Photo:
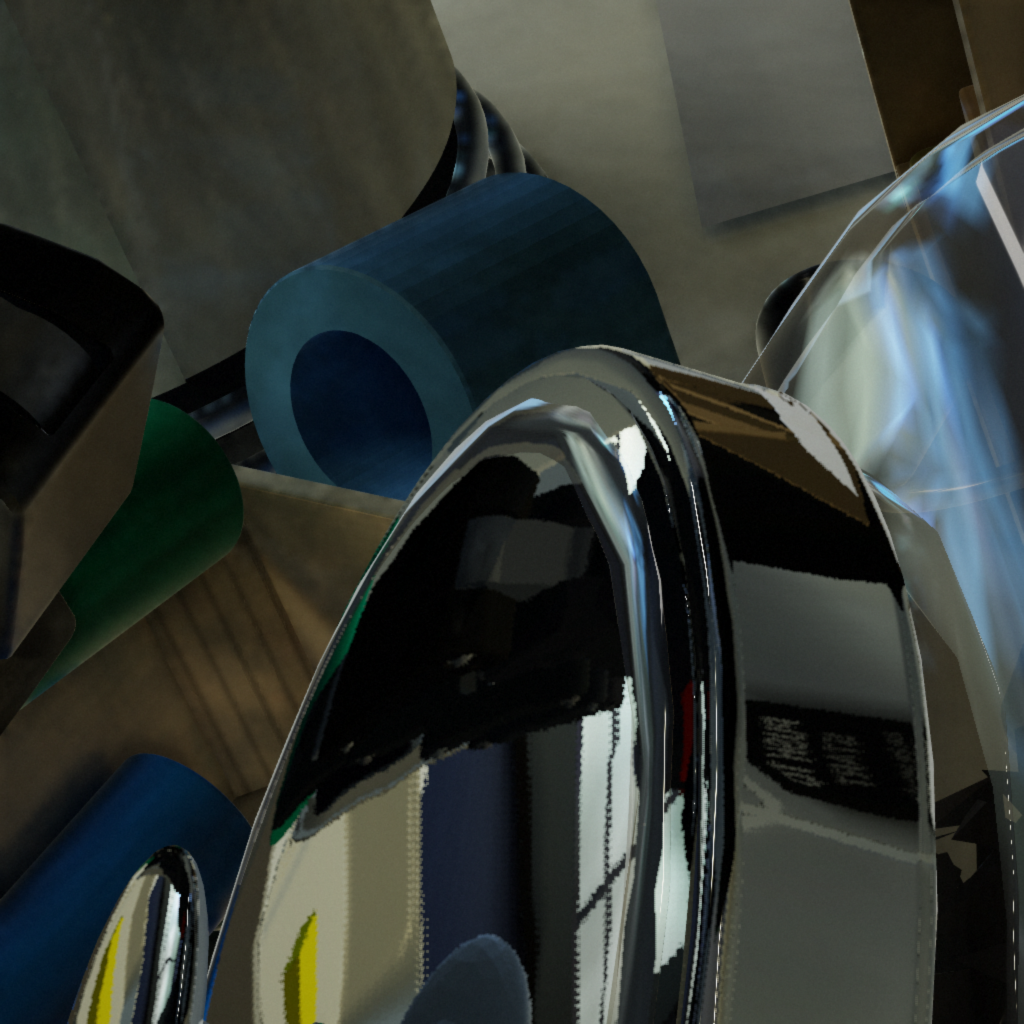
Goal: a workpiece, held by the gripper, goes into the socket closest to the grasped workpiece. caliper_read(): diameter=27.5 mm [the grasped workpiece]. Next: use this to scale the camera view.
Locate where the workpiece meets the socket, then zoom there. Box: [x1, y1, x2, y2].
[20, 210, 600, 790]
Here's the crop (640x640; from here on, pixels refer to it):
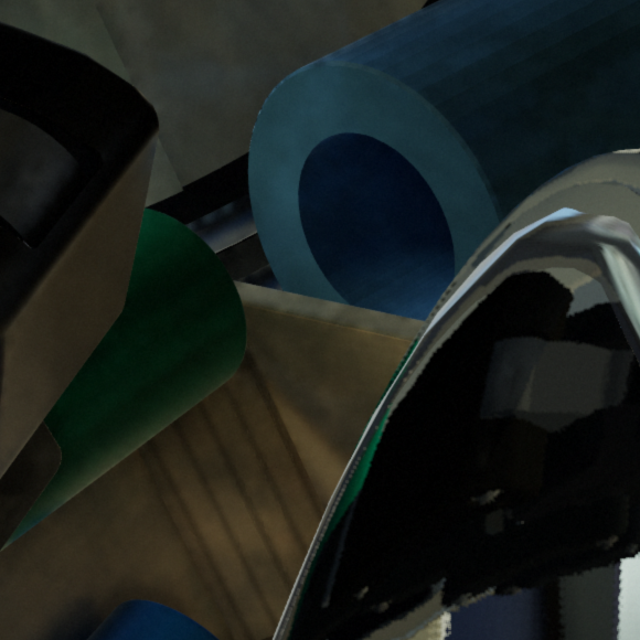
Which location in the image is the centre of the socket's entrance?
(375, 231)
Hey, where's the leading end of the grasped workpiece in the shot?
(169, 297)
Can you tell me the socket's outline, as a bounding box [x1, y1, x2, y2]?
[298, 132, 454, 327]
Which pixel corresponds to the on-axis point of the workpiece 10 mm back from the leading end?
(121, 330)
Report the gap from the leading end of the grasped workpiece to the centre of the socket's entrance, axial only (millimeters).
36.3
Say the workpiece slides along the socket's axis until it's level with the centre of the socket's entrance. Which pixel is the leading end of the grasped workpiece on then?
(349, 200)
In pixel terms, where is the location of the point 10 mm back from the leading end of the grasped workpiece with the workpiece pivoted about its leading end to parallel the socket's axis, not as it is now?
(115, 325)
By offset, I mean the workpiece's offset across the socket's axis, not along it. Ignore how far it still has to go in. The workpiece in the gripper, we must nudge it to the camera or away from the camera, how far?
To the camera, 1.6 mm.
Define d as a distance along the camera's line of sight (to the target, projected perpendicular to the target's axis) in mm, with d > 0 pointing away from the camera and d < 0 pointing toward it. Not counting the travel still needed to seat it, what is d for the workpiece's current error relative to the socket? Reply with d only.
1.6
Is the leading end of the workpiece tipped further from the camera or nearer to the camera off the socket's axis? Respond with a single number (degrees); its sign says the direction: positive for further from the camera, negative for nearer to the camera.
2.6
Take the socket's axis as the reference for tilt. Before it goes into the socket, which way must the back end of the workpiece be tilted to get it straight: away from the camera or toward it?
The back end must be tilted 2.6° away from the camera.
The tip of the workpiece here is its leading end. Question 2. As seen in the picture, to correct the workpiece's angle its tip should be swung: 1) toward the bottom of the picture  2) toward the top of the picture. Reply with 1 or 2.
1
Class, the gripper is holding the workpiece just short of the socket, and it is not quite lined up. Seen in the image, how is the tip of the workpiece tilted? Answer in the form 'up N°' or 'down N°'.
up 5.6°
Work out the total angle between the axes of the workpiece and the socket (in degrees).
6.2
